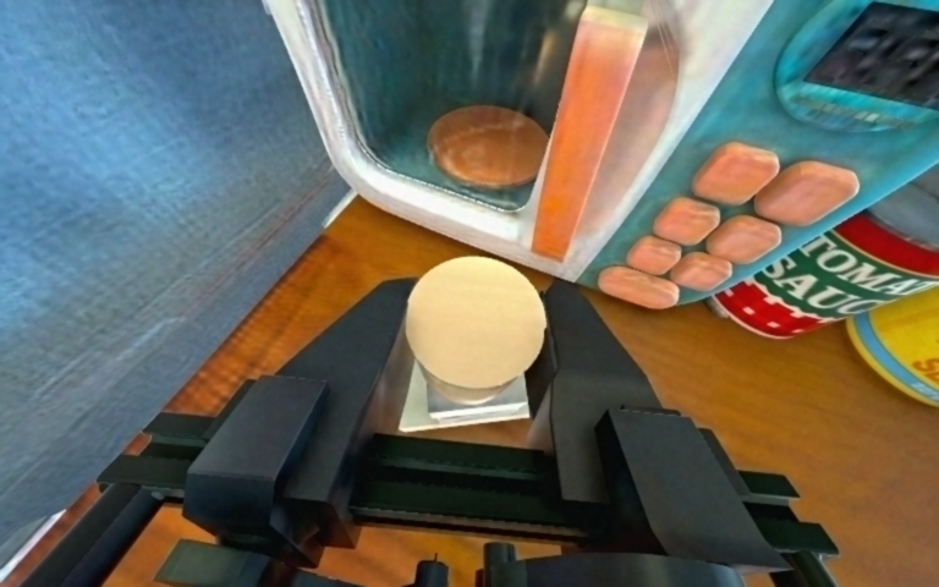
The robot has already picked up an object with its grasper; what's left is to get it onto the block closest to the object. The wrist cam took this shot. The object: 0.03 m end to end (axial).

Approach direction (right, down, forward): [-0.05, 0.48, 0.88]
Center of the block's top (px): [473, 359]
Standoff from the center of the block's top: 7 mm
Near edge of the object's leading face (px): [457, 403]
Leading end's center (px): [468, 352]
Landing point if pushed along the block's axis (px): [467, 359]
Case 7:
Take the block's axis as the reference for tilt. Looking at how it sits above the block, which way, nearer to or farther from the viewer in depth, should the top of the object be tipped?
Away from the viewer
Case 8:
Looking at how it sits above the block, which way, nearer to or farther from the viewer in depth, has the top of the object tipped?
Toward the viewer
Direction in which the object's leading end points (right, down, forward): [-0.06, 0.44, 0.90]
